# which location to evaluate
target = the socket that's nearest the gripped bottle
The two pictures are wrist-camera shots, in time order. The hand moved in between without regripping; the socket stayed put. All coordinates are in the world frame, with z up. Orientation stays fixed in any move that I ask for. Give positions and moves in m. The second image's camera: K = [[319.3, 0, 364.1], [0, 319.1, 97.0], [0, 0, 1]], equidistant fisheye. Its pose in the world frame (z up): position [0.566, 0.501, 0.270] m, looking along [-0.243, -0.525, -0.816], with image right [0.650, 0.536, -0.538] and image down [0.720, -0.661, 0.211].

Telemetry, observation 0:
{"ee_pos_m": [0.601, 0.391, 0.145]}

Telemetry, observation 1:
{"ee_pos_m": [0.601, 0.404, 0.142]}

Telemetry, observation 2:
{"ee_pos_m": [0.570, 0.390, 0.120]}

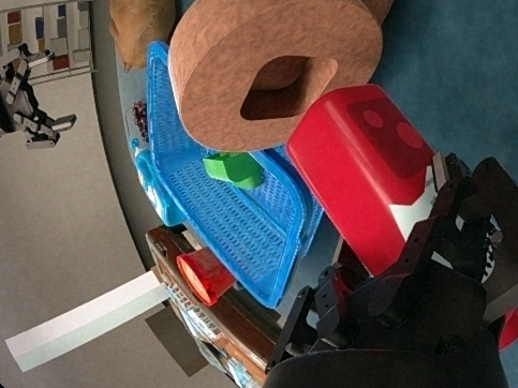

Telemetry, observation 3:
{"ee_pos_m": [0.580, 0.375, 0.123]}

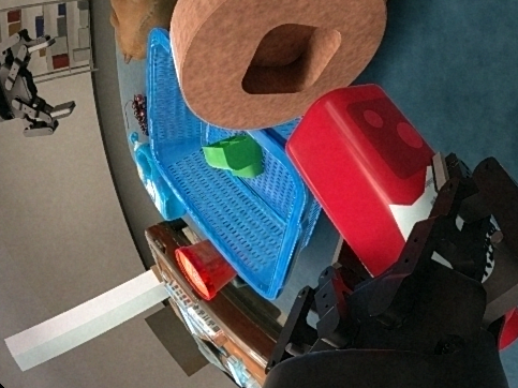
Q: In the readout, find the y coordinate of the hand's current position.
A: 0.375 m
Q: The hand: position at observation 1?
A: [0.601, 0.404, 0.142]
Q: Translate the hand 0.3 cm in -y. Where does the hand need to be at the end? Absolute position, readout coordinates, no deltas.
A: [0.580, 0.372, 0.123]
